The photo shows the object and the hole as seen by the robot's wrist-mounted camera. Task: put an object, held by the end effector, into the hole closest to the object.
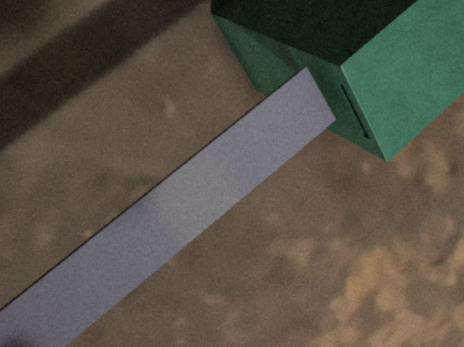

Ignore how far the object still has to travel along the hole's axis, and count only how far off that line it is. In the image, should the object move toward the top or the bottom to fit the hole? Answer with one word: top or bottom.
bottom
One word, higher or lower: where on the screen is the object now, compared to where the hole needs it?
higher
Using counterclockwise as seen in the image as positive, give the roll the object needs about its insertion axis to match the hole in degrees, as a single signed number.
-5
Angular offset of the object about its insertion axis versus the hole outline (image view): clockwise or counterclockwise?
counterclockwise
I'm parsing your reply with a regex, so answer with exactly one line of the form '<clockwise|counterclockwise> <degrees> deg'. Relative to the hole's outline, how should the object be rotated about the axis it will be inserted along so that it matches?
clockwise 5 deg
